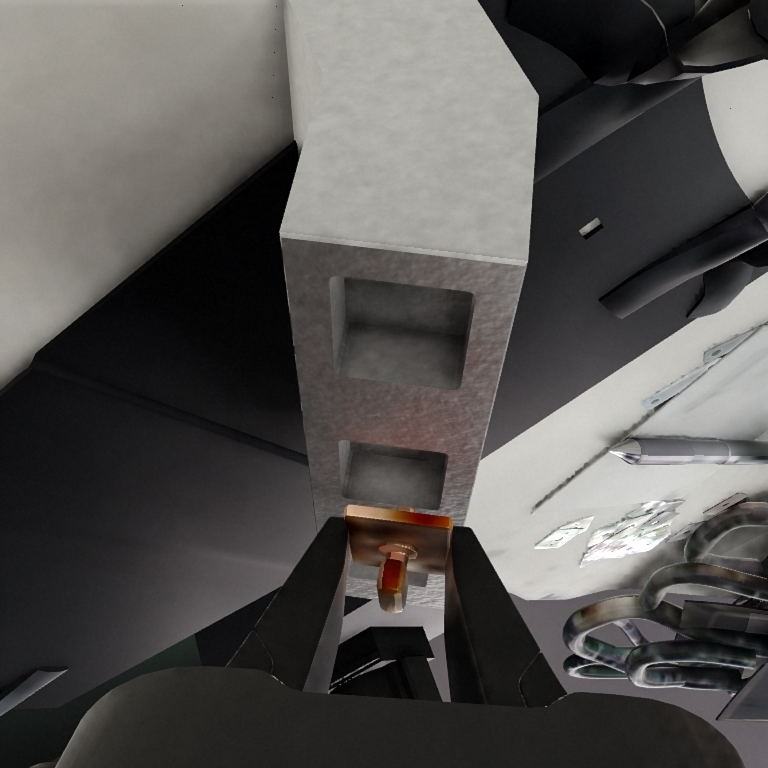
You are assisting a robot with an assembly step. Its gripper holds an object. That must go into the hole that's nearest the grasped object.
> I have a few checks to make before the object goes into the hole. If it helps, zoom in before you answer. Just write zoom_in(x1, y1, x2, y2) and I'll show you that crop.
zoom_in(280, 410, 530, 660)
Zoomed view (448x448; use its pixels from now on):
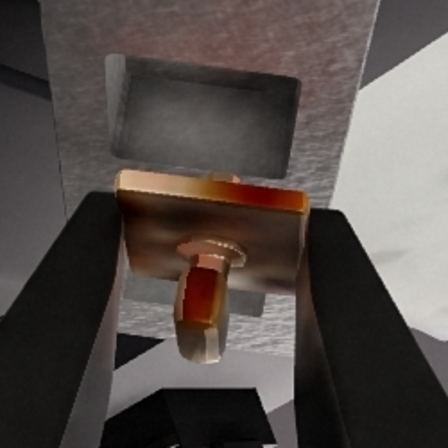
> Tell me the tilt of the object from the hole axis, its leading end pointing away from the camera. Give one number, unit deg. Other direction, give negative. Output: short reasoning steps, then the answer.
Leading end at (222, 178)
10 mm back along its center line: (209, 264)
If it were straight, that would be at (211, 264)
The difference has a component of 0.3 px away from the camera
At about 3.45 px/mm, that's 0.3 / 3.45 = 0.1 mm
Its tail end leans asin(0.1 / 10) = 1° that way, so its leading end points toward the camera
Final answer: -1
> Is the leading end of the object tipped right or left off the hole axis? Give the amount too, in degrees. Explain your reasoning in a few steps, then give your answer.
Leading end at (222, 178)
10 mm back along its center line: (209, 264)
If it were straight, that would be at (211, 264)
The difference has a component of 1.1 px left
At about 9.38 px/mm, that's 1.1 / 9.38 = 0.1 mm
Its tail end leans asin(0.1 / 10) = 1° that way, so its leading end points right
Final answer: Right, 1°
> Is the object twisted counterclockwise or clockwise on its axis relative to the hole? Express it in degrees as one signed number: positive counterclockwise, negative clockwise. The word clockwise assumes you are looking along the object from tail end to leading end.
+3
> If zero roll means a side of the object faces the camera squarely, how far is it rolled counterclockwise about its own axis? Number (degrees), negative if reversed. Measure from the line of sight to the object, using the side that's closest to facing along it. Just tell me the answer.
+5
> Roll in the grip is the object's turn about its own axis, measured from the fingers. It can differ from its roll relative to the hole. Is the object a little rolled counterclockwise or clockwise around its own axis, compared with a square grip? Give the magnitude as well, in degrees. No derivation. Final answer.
Counterclockwise, 4°
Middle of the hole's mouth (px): (200, 120)
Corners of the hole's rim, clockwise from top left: (104, 52), (303, 78), (285, 181), (110, 157)
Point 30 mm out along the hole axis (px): (160, 383)
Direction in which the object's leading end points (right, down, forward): [0.15, -0.84, 0.53]
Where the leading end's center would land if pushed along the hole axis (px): (230, 127)
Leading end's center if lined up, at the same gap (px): (192, 172)
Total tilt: 1°
